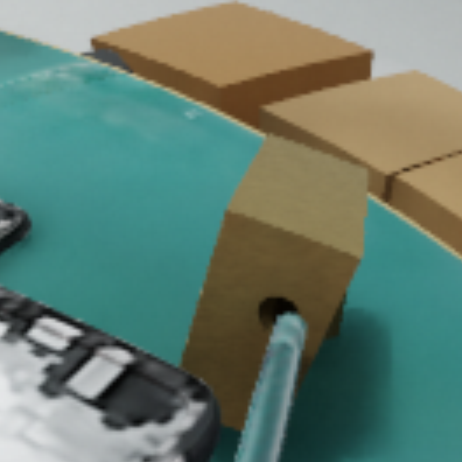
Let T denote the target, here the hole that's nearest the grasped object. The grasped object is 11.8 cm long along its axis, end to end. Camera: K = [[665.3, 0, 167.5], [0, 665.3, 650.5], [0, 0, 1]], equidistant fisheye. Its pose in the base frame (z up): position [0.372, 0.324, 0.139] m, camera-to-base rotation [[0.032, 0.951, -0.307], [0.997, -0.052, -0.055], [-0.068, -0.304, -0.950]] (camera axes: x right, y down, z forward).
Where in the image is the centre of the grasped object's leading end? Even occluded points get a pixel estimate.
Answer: (292,325)
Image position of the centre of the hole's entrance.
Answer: (279,317)
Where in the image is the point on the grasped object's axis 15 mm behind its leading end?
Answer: (279,380)
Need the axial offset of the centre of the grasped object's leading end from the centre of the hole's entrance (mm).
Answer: 4.3
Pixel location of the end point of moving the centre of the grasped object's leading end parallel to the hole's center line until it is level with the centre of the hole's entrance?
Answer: (295,313)
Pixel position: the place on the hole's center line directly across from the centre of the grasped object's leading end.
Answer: (275,328)
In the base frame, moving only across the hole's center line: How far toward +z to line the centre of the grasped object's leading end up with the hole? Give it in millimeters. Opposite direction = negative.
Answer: -1.3
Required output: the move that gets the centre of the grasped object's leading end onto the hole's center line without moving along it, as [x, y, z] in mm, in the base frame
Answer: [-0.5, -2.8, -1.3]
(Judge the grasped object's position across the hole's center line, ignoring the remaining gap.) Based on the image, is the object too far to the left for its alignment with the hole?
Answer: No
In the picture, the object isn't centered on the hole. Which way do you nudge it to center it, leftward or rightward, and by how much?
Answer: Leftward, 2.6 mm
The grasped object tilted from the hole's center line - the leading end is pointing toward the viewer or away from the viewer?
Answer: toward
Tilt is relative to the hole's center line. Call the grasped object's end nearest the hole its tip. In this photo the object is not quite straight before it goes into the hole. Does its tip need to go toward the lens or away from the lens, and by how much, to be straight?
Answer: Away from the lens, 6°
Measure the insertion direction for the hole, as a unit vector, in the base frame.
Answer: [-0.94, 0.27, -0.21]
